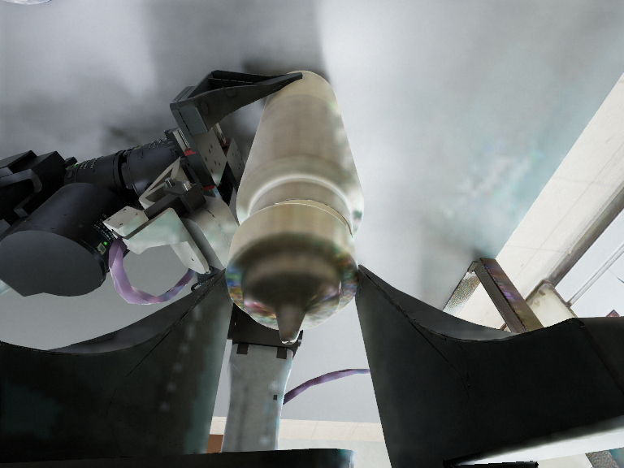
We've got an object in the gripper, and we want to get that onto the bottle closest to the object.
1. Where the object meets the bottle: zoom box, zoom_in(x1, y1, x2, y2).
zoom_in(130, 110, 380, 360)
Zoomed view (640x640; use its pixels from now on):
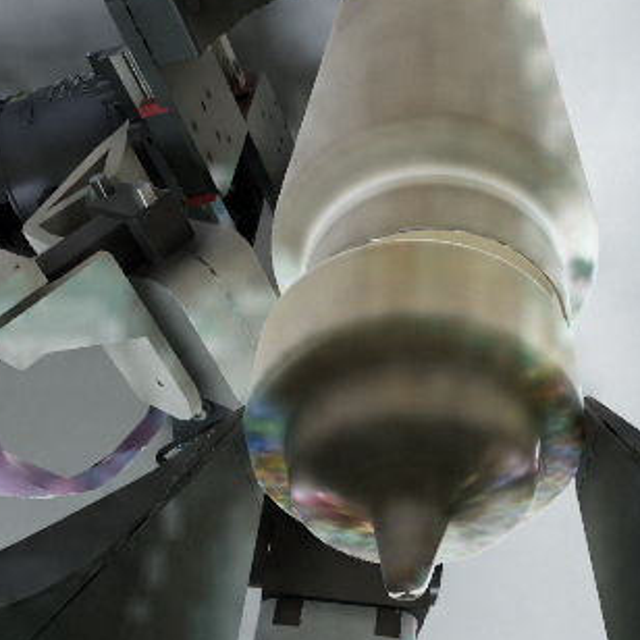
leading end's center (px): (417, 368)
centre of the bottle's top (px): (435, 342)
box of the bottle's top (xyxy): [297, 224, 571, 437]
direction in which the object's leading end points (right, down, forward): [-0.04, -0.63, 0.78]
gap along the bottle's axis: 4.7 mm
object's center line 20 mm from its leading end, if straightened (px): (414, 447)
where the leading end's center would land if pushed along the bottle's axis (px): (417, 351)
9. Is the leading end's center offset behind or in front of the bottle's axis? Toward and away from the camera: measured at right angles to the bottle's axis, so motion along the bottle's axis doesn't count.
behind
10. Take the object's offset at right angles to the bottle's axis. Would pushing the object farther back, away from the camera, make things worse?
Yes
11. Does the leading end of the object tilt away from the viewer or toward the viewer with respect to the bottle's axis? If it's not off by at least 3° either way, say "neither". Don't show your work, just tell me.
neither
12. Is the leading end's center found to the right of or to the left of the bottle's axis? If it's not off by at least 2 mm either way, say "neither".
left
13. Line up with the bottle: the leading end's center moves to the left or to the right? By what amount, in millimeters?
3.2 mm right
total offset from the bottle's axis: 4.2 mm
